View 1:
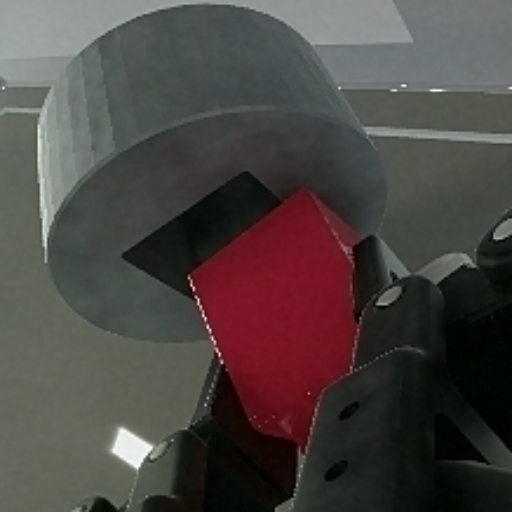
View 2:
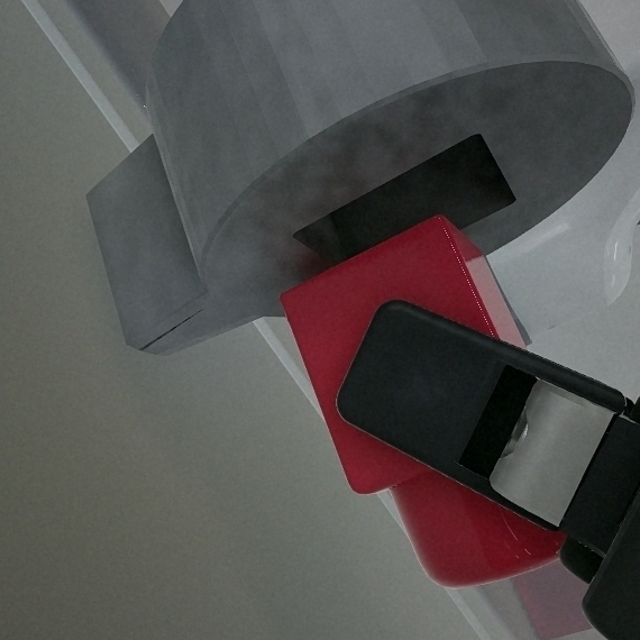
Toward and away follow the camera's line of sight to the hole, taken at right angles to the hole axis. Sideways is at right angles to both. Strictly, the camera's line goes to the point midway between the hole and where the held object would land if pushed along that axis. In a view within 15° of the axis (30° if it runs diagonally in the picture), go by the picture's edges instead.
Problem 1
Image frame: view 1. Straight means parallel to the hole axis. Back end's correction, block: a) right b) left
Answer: b

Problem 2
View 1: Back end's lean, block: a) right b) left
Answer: a

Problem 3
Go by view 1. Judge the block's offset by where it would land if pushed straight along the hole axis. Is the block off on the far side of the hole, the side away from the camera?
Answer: Yes

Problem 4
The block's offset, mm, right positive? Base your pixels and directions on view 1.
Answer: 10.8 mm
